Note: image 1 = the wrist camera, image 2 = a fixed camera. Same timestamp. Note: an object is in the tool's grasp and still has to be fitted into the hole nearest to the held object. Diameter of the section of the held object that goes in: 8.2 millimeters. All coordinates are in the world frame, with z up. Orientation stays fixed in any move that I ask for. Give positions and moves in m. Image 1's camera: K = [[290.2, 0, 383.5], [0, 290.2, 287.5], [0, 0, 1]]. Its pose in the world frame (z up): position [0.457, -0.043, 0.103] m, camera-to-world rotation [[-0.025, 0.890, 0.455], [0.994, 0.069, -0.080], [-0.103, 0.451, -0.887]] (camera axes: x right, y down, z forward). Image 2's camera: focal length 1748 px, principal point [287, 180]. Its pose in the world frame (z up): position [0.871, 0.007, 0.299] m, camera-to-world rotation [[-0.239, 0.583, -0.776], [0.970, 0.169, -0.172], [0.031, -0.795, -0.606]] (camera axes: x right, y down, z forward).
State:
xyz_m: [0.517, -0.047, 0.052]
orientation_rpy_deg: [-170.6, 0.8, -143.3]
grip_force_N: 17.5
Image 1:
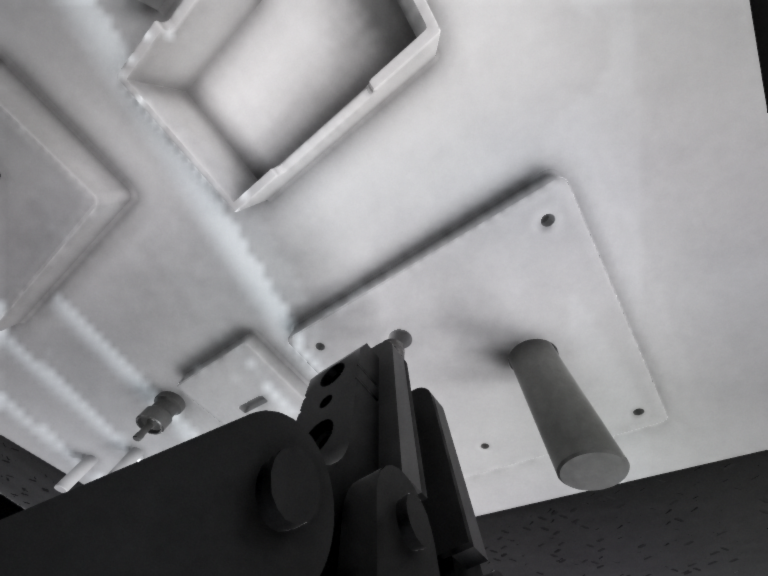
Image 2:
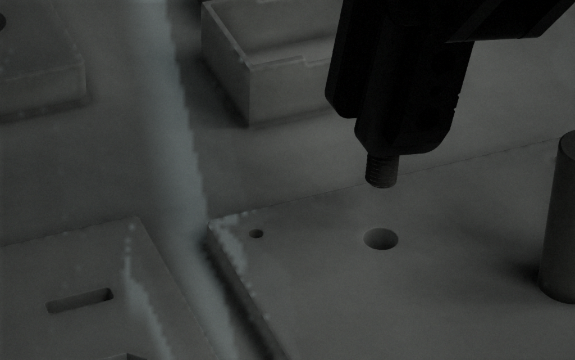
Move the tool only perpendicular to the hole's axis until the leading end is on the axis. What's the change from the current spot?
[0.006, 0.002, 0.000]
